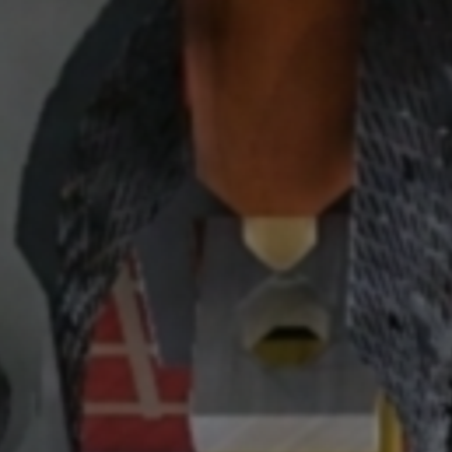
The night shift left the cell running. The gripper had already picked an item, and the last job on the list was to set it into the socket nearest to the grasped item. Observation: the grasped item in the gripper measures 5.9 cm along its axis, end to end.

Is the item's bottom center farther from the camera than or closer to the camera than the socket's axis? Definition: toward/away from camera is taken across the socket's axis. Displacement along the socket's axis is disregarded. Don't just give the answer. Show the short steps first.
Bottom at (280, 254), socket at (285, 324)
Gap along the axis ≈ 6.8 mm
Pushed straight in, it lands at (286, 297)
Its miss has a component of 26.8 px farther from the camera
Scale that way ≈ 9.69 px/mm
Offset = 26.8 / 9.69 = 2.8 mm
=> farther
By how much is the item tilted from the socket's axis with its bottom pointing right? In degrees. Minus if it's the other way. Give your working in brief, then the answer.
Bottom at (280, 254)
30 mm back along its center line: (277, 42)
If it were straight, that would be at (252, 26)
The difference has a component of 22.4 px right
At about 13.26 px/mm, that's 22.4 / 13.26 = 1.7 mm
Its tail end leans asin(1.7 / 30) = 3° that way, so its bottom points left
=> -3
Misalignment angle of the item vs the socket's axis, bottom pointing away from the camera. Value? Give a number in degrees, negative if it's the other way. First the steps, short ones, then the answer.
If it were straight, the item would be seen about 34° from end-on
It's seen about 31° from end-on
Its tail end leans 34 - 31 = 3° closer to the camera, so its bottom points farther from the camera
=> +3
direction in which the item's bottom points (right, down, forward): [0.01, 0.68, 0.73]
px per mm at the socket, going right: 11.3
